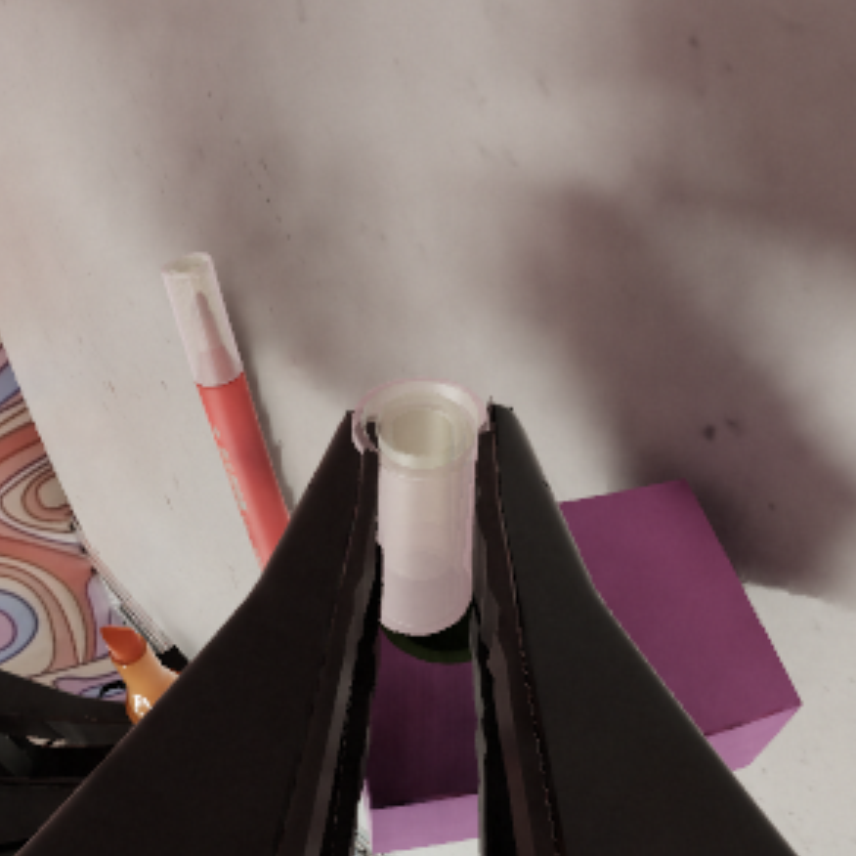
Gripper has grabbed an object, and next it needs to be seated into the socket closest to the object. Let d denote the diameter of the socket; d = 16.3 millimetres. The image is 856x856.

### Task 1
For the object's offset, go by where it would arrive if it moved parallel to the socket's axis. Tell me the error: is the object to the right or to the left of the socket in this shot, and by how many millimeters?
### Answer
To the left, 4.2 millimeters

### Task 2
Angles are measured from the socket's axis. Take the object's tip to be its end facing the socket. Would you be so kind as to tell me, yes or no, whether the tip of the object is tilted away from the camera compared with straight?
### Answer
Yes

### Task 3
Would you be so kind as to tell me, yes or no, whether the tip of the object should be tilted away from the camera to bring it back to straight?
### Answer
No
